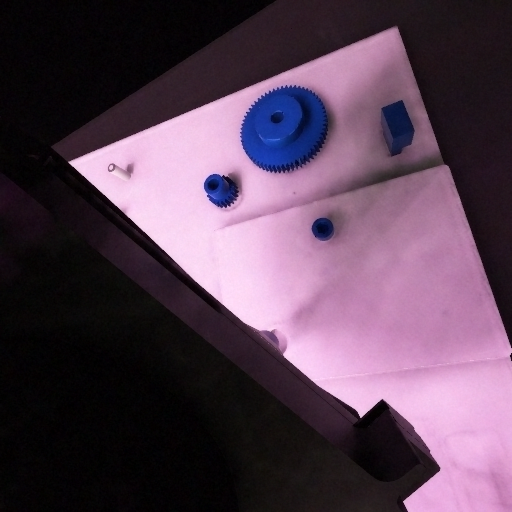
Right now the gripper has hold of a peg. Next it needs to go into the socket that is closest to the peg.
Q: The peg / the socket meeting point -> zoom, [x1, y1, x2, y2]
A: [230, 290, 330, 390]
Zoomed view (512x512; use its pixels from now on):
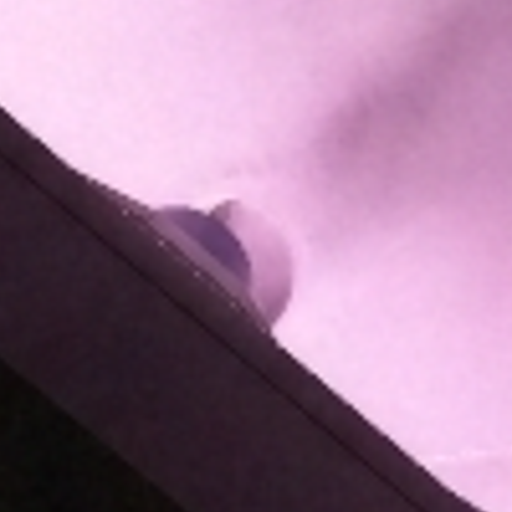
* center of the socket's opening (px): [225, 269]
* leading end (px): [179, 279]
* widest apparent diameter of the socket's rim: 146 px
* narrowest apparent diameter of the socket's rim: 134 px
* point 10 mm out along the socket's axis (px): [200, 276]
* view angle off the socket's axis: 17 deg
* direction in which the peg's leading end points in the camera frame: [0.20, 0.00, 0.98]
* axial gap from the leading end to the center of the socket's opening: 27.4 mm
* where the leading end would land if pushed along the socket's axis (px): [249, 259]
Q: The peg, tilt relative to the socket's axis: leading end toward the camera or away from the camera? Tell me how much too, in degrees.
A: Unclear from this view: somewhere between 20 deg toward and 12 deg away. I'd look again from closer, or from another side.
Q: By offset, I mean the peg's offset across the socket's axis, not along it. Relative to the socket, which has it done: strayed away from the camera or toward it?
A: toward
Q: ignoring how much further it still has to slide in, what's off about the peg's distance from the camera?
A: it's too close
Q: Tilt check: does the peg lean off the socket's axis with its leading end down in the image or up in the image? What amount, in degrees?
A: Can't tell exactly from this view: somewhere between 16 deg up and 16 deg down. I'd look again from closer, or from another side.
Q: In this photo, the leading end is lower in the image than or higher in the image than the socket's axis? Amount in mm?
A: higher, 0.3 mm
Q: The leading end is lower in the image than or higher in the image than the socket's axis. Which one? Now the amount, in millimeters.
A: higher, 0.3 mm
